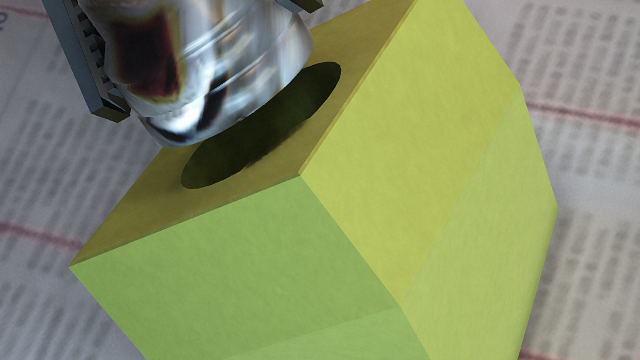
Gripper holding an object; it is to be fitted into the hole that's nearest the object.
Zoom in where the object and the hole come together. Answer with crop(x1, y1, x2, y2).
crop(90, 0, 360, 270)
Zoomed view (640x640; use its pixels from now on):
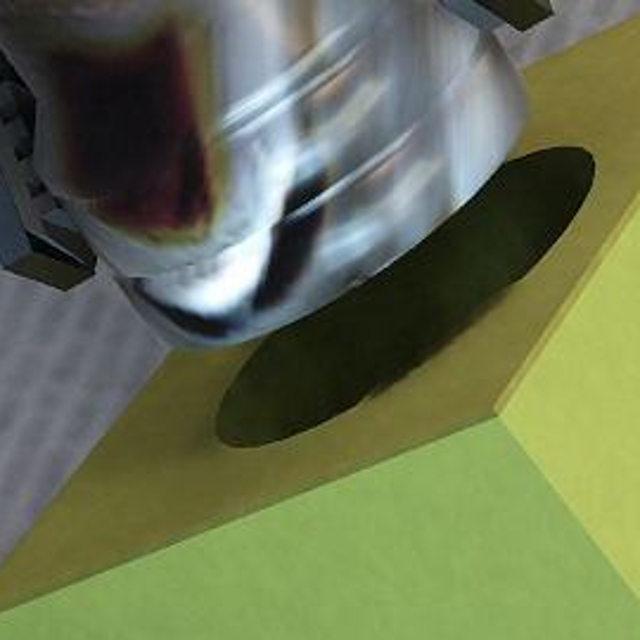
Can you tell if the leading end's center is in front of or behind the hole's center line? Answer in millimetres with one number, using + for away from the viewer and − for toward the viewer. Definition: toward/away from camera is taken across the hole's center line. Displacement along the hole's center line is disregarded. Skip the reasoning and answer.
1
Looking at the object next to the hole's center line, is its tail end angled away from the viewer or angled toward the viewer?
toward
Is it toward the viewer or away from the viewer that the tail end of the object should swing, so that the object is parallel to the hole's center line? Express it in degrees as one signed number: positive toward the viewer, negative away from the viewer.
-3
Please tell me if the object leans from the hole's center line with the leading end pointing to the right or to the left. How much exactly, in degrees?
3° left
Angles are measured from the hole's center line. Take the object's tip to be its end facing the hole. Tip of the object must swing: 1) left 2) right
2
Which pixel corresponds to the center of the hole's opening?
[402, 293]
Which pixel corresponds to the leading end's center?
[345, 216]
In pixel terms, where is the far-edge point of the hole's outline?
[366, 246]
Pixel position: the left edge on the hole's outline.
[215, 436]
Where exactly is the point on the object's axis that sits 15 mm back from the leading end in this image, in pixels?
[258, 90]
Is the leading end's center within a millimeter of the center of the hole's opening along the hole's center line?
no
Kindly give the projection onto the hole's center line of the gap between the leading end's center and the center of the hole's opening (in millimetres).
9
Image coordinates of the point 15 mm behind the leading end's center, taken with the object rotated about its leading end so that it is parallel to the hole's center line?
[251, 93]
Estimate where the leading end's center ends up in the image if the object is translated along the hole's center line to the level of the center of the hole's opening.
[402, 291]
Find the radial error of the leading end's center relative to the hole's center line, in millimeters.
1
